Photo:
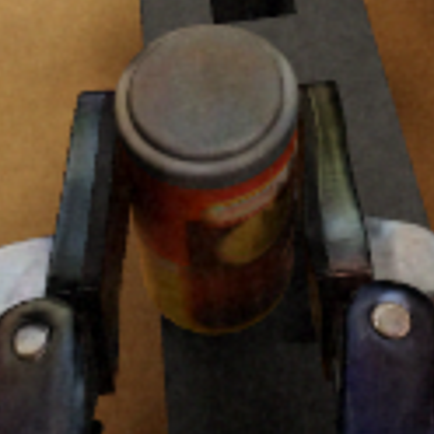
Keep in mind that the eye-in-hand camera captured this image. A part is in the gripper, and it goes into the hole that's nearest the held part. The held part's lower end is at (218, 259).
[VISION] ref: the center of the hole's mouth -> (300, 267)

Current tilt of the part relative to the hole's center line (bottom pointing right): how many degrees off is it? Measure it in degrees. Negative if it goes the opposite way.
-0.9
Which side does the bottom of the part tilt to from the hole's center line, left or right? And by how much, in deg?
Left, 0.9°
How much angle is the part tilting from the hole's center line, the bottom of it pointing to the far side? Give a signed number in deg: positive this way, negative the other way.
1.3
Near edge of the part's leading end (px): (219, 337)
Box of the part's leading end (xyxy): [142, 191, 293, 336]
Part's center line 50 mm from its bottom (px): (206, 90)
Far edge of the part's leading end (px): (217, 190)
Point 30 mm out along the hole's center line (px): (300, 173)
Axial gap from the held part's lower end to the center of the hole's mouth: 5 mm
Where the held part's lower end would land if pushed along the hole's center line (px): (219, 275)
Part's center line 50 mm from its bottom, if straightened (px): (201, 84)
